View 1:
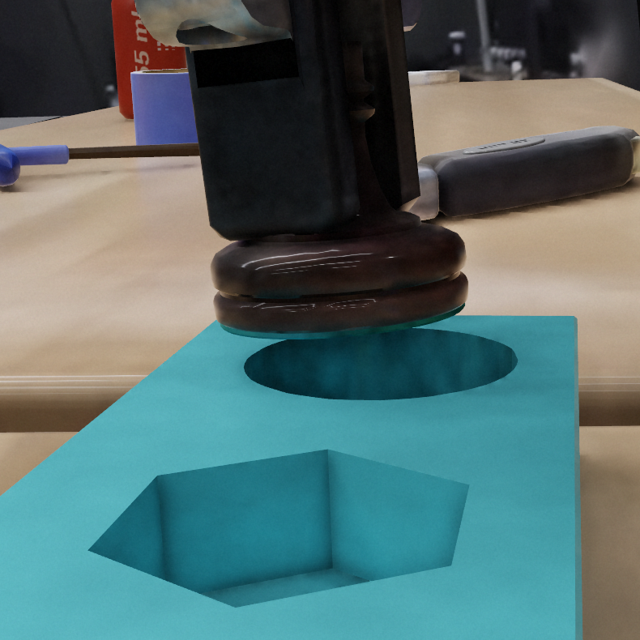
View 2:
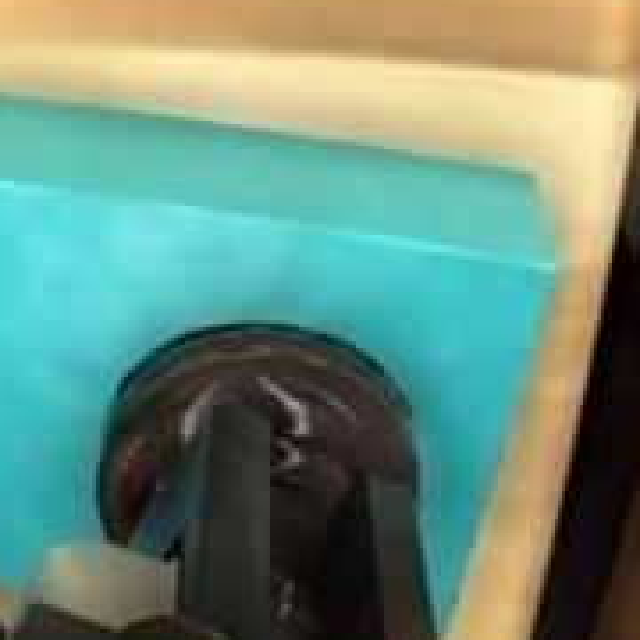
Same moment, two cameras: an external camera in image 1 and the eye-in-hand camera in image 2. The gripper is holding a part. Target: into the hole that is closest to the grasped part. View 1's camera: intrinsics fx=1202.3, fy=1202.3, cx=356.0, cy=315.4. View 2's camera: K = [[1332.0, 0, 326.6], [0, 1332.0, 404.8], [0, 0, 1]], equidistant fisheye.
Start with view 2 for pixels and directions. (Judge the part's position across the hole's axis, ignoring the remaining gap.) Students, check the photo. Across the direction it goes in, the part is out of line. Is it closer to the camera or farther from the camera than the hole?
Closer
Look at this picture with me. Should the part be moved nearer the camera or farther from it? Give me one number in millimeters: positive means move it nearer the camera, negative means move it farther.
-5 mm
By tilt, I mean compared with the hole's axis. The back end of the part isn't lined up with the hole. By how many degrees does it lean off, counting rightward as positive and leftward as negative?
+2°
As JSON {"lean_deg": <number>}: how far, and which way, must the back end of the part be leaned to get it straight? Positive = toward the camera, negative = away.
{"lean_deg": -3}
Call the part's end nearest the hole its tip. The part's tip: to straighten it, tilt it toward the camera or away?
Toward, by 3°.
